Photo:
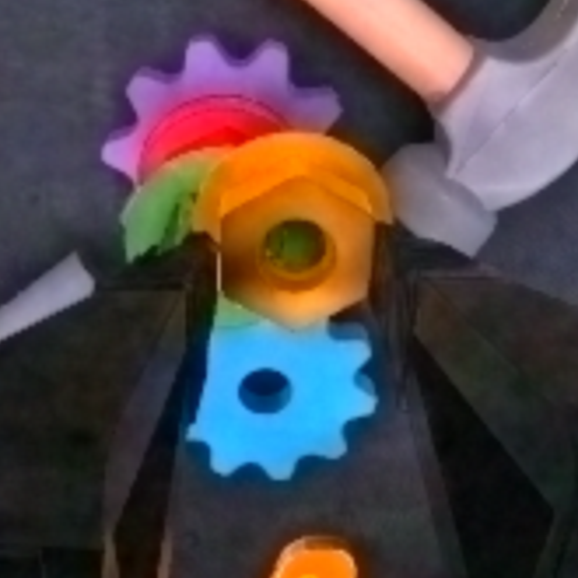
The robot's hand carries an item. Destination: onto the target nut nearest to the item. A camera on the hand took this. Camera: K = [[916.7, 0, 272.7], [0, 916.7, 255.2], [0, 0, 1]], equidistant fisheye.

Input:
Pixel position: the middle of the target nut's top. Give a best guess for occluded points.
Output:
[222, 244]
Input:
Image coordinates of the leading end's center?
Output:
[292, 227]
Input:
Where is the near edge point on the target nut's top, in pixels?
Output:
[218, 148]
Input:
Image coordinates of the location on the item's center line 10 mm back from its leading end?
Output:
[296, 250]
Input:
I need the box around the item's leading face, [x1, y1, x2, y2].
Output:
[192, 130, 392, 315]
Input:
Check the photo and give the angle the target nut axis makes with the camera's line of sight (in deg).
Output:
23
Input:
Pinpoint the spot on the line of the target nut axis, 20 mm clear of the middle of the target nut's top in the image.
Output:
[218, 295]
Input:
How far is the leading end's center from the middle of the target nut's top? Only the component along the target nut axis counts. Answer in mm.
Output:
3 mm
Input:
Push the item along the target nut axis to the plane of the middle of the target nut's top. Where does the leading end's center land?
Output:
[292, 220]
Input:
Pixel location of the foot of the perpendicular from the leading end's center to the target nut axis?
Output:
[221, 251]
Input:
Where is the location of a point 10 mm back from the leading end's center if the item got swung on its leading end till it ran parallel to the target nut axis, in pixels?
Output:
[295, 250]
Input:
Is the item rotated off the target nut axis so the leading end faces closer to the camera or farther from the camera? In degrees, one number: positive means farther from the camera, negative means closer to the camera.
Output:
0
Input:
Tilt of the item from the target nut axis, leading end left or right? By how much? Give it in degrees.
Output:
0°
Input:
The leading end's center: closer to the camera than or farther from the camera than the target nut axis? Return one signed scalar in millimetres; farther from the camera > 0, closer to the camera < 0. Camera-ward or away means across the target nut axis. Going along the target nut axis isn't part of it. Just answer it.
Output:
-4
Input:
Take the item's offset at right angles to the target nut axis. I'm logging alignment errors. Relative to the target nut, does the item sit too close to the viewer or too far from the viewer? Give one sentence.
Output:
It sits too close to the viewer.
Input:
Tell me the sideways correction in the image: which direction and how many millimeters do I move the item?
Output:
Left, 12 mm
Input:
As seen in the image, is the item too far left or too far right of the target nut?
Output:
Too far right
